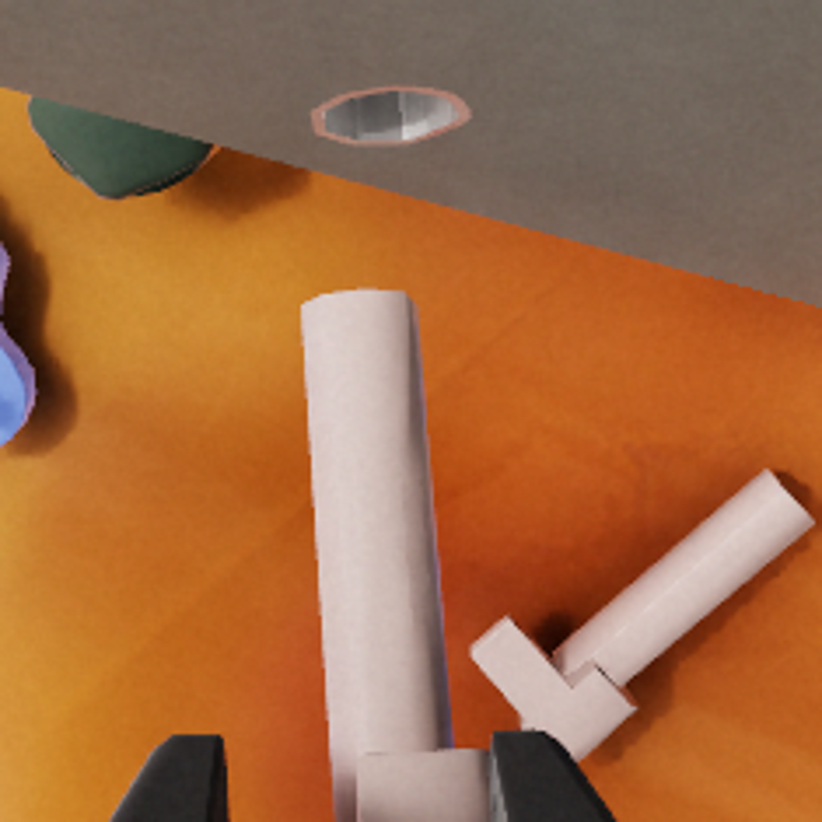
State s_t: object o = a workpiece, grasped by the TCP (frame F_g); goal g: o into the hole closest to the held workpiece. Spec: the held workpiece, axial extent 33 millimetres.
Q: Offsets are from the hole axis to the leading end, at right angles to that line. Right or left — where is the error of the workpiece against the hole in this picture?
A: Left

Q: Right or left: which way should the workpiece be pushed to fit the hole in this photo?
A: It should be pushed to the right.

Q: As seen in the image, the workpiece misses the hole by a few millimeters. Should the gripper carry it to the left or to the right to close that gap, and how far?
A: To the right, 2.4 mm

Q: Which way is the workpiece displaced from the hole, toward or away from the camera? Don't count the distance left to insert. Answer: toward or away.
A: toward

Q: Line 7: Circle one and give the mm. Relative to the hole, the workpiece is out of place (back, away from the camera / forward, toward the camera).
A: Forward, toward the camera, 3.6 mm
